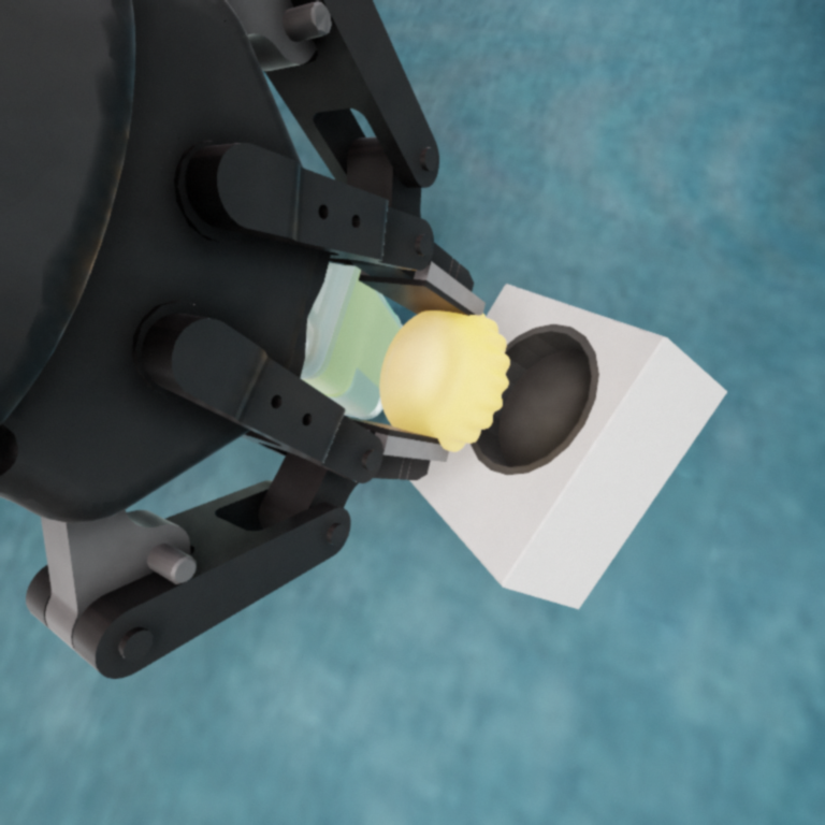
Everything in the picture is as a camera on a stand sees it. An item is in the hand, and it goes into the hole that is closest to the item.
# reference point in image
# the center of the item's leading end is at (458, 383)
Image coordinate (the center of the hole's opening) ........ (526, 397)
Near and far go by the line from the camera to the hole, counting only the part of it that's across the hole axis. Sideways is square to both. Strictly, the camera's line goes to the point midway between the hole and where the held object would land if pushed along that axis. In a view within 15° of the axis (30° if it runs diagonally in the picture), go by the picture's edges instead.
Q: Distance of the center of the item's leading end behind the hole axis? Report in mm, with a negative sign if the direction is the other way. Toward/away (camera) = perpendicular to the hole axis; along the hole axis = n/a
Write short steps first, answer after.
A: Leading end at (458, 383), hole at (526, 397)
Gap along the axis ≈ 20.4 mm
Pushed straight in, it lands at (500, 407)
Its miss has a component of 17.7 px away from the viewer
Scale that way ≈ 2.03 px/mm
Offset = 17.7 / 2.03 = 8.7 mm
Final answer: 8.7
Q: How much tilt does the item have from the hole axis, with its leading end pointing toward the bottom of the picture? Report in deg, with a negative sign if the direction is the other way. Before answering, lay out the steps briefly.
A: Leading end at (458, 383)
20 mm back along its center line: (411, 367)
If it were straight, that would be at (411, 357)
The difference has a component of 9.0 px toward the bottom of the picture
At about 3.35 px/mm, that's 9.0 / 3.35 = 2.7 mm
Its back end leans asin(2.7 / 20) = 8° that way, so its leading end points toward the top of the picture
Final answer: -8
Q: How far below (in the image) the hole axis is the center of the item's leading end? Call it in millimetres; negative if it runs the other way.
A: 7.2
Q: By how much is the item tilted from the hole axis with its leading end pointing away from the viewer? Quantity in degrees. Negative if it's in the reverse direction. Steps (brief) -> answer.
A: If it were straight, the item would be seen about 54° from end-on
It's seen about 47° from end-on
Its back end leans 54 - 47 = 7° toward the viewer, so its leading end points away from the viewer
Final answer: 7
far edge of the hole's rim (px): (486, 375)
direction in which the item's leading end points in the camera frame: [0.74, 0.20, 0.64]
